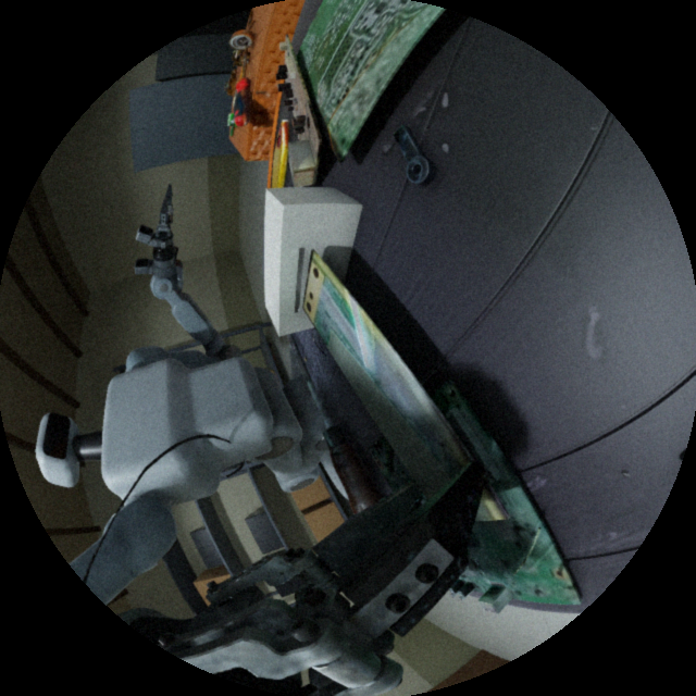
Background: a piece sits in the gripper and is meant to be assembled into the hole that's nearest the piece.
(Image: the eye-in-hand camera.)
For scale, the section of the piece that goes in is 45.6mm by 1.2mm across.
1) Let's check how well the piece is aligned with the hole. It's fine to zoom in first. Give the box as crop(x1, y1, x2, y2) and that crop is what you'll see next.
crop(220, 170, 590, 540)
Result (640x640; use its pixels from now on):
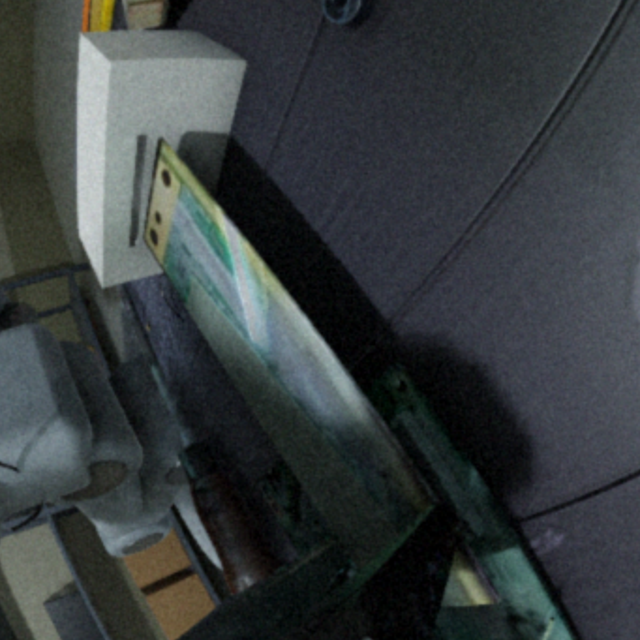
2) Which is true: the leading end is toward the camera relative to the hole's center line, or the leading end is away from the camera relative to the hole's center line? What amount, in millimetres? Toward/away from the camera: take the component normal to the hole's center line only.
toward, 0.2 mm
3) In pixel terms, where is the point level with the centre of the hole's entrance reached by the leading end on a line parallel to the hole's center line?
[147, 188]
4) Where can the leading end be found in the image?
[150, 191]
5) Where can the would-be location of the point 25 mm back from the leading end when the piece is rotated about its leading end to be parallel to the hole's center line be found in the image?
[181, 237]
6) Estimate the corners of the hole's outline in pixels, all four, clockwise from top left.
[137, 135], [147, 134], [137, 245], [129, 247]
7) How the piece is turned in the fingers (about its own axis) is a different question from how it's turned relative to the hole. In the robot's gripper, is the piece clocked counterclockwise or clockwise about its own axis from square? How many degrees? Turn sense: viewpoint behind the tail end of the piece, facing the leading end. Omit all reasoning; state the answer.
counterclockwise, 1.2°
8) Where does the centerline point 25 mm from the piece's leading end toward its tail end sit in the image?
[185, 241]
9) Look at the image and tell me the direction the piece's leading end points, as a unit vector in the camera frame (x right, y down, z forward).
[-0.52, -0.76, 0.40]
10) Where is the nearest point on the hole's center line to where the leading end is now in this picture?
[139, 199]
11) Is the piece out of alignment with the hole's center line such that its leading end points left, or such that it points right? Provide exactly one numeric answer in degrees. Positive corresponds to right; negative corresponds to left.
-0.7
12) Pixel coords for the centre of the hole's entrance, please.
[136, 195]
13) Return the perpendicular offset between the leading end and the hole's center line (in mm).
4.6 mm
